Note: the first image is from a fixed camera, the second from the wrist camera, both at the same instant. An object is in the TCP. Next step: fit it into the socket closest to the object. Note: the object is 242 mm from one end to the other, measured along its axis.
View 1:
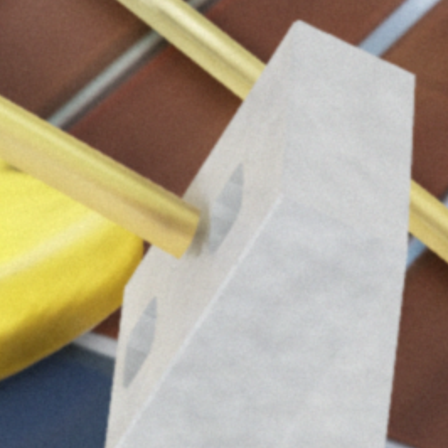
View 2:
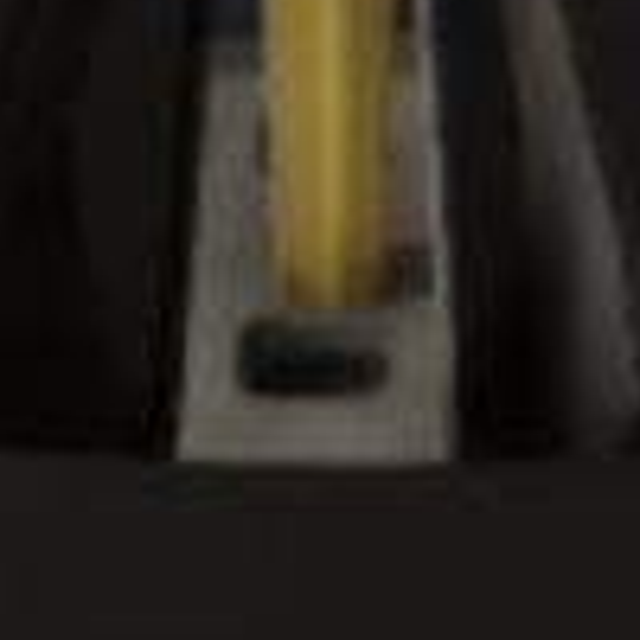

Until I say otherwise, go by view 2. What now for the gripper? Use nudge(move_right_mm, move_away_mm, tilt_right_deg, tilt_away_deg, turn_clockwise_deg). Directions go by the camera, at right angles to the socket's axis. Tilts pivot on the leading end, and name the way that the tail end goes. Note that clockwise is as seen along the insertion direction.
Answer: nudge(-3.4, -6.5, -6, 3, 0)
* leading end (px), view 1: (189, 234)
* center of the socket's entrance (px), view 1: (226, 209)
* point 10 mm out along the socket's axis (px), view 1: (162, 179)
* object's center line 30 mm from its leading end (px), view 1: (4, 129)
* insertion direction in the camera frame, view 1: [0.89, 0.40, 0.21]
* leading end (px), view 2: (328, 286)
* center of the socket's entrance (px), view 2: (312, 355)
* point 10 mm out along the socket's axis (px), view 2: (300, 315)
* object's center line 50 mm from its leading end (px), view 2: (325, 47)
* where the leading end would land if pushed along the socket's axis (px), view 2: (330, 294)
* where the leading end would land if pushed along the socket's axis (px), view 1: (203, 240)
